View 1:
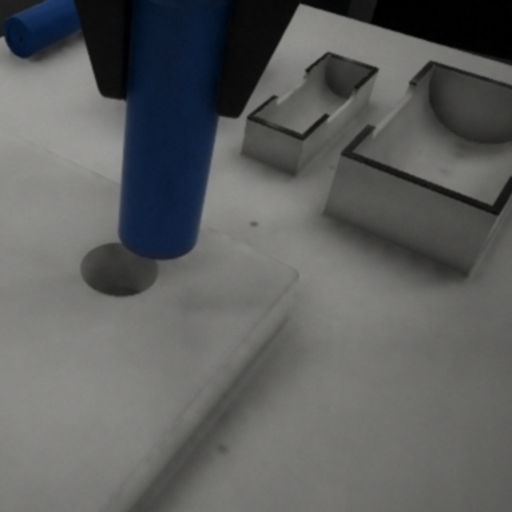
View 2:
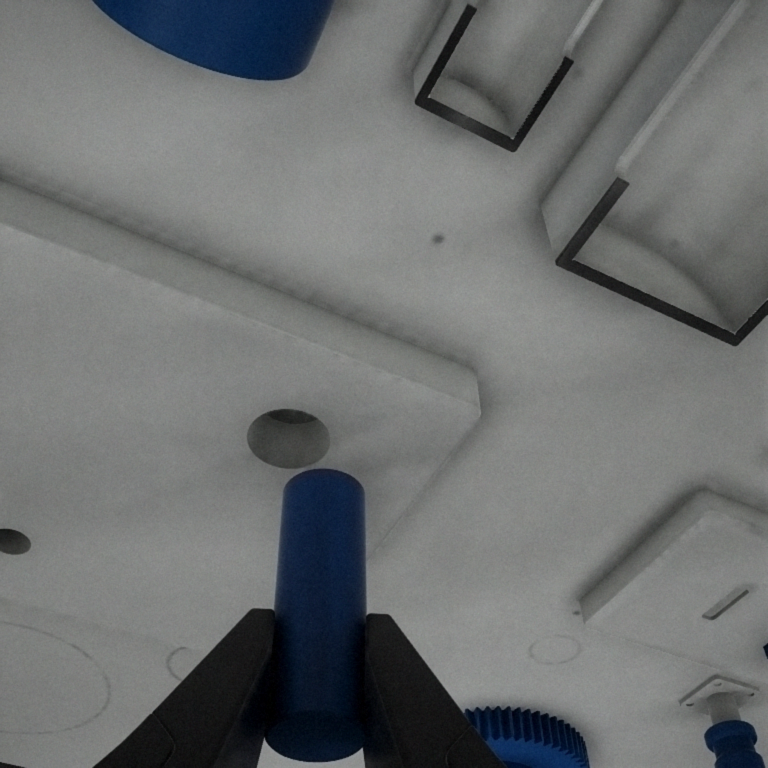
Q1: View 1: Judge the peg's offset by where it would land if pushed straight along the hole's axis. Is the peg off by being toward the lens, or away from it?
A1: Toward the lens, 3.1 mm.
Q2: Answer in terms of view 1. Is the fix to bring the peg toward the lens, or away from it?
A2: Away from the lens, 3.1 mm.
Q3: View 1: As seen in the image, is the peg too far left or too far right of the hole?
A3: Too far right
